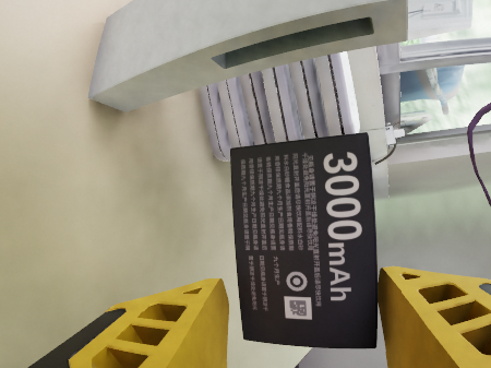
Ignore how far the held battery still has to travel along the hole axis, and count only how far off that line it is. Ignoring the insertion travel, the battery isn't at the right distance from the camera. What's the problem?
It's too far from the camera.
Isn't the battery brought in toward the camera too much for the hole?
No
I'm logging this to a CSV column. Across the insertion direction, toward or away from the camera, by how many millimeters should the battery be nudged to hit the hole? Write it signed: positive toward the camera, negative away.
21
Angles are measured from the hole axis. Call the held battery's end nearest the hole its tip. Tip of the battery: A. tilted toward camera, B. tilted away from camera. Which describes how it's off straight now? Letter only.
A
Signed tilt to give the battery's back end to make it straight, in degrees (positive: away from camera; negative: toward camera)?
-4°
